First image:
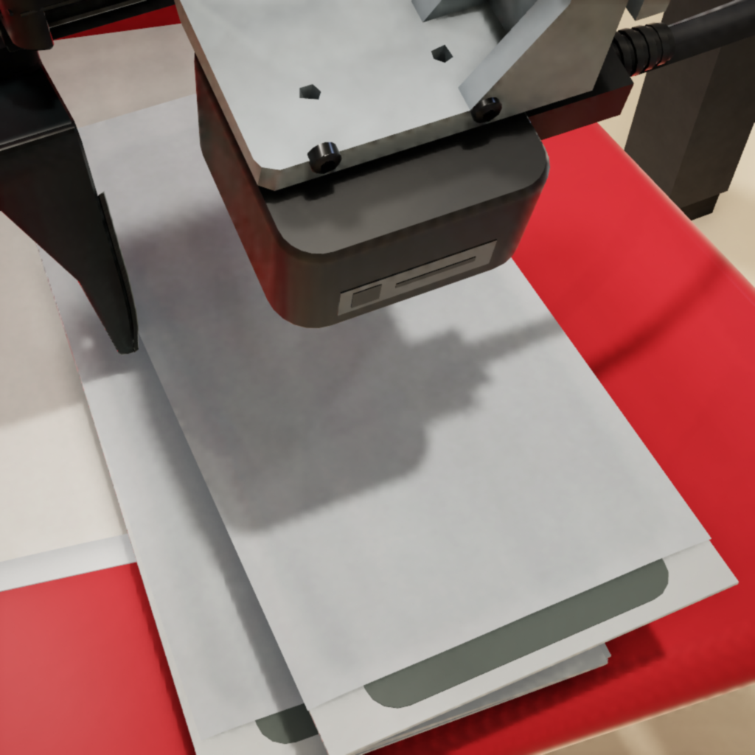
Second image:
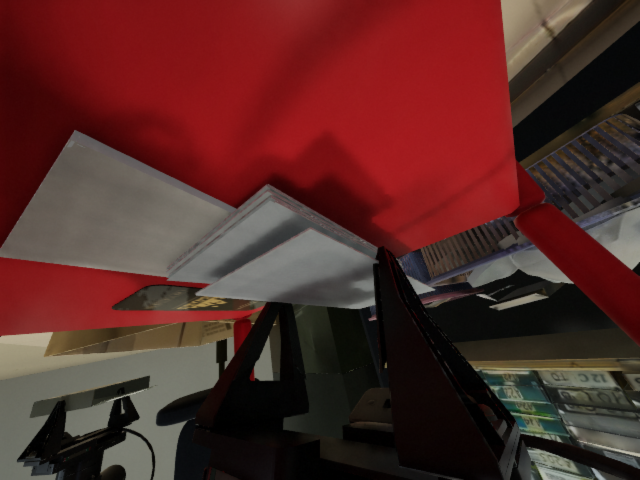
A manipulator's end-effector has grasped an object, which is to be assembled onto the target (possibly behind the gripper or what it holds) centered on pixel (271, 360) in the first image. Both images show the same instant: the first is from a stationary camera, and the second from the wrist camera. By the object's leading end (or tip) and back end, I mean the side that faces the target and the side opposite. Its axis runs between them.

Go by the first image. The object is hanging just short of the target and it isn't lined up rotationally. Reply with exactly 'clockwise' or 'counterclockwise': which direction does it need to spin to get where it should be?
clockwise

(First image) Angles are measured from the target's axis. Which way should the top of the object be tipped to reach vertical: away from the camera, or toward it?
toward

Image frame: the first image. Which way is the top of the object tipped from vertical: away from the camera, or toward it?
away

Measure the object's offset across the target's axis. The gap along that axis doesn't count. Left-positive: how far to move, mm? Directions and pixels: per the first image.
16.7 mm

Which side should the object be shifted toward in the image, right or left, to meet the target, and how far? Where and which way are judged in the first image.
Left, 16.7 mm

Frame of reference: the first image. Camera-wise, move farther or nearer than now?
Farther

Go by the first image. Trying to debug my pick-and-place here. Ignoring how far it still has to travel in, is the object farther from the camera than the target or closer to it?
Closer

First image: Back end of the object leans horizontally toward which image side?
Left

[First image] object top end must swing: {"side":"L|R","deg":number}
{"side":"R","deg":4.3}

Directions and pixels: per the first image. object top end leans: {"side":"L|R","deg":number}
{"side":"L","deg":4.3}
